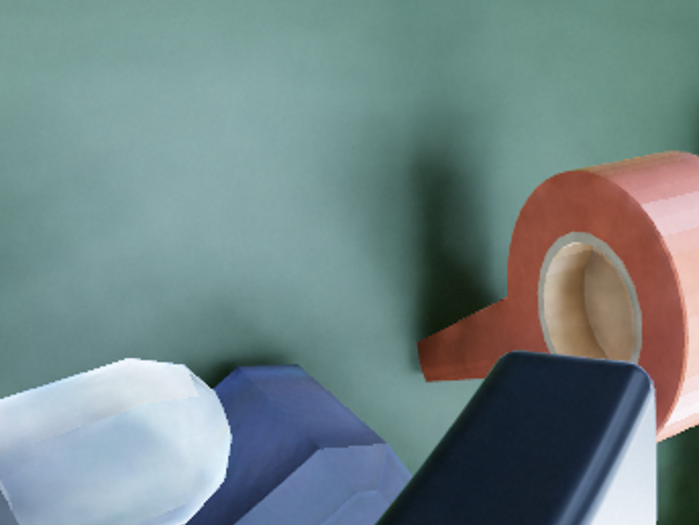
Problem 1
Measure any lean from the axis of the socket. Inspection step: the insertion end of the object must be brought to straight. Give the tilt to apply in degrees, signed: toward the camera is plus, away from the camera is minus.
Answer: -10°
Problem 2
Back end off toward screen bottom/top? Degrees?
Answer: Toward screen bottom, 8°
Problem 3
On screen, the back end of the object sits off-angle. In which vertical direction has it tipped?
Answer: Down
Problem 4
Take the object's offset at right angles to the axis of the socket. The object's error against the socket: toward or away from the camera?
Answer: Toward
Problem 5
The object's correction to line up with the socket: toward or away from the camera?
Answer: Away
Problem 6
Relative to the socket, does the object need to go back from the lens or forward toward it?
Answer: Back from the lens, 5 mm.
